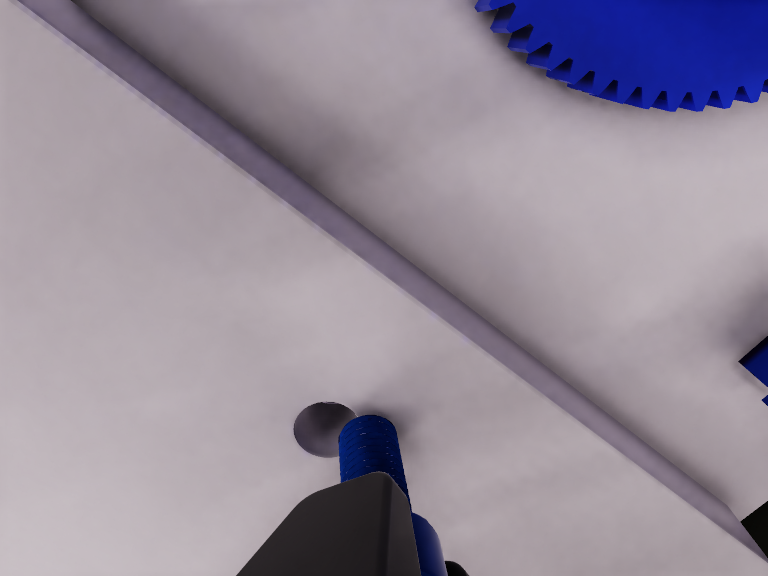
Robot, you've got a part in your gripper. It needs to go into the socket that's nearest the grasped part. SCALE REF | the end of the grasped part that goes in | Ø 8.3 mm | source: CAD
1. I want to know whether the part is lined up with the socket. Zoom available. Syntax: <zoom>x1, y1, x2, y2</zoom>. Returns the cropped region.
<zoom>240, 290, 480, 530</zoom>
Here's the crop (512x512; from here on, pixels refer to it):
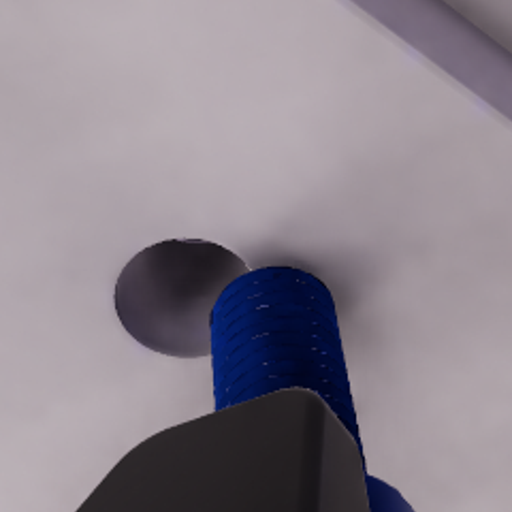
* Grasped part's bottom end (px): (272, 313)
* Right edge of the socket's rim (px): (257, 303)
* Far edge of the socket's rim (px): (185, 358)
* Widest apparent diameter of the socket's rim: 140 px
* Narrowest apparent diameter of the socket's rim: 115 px
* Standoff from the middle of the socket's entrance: 1.3 mm
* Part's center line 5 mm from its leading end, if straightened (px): (272, 364)
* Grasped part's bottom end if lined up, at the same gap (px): (185, 313)
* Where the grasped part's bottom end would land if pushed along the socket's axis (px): (272, 301)

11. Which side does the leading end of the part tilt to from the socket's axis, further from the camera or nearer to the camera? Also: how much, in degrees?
0°
